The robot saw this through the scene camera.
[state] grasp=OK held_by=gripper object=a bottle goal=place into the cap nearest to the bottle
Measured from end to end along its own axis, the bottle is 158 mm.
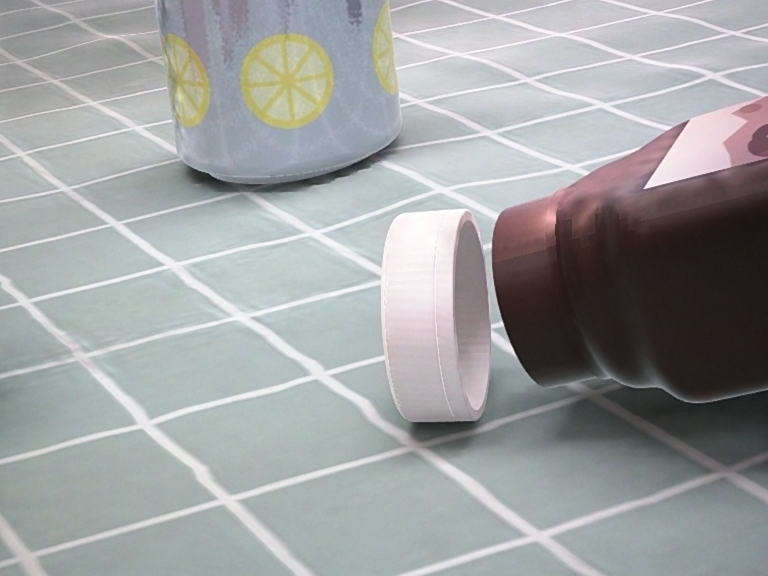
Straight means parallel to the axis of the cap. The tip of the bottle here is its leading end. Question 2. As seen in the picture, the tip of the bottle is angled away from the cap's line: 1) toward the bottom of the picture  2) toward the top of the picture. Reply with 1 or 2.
1
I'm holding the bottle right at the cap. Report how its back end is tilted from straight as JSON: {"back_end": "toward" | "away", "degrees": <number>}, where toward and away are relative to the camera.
{"back_end": "toward", "degrees": 12}
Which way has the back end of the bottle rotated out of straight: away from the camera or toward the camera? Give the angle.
Toward the camera, 12°
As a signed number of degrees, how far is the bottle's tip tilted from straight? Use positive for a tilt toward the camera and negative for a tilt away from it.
-12°
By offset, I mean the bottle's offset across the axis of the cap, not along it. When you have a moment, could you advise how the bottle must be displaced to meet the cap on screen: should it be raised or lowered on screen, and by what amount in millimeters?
Lowered, 3.0 mm
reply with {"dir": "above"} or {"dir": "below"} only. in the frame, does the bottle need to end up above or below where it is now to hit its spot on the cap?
{"dir": "below"}
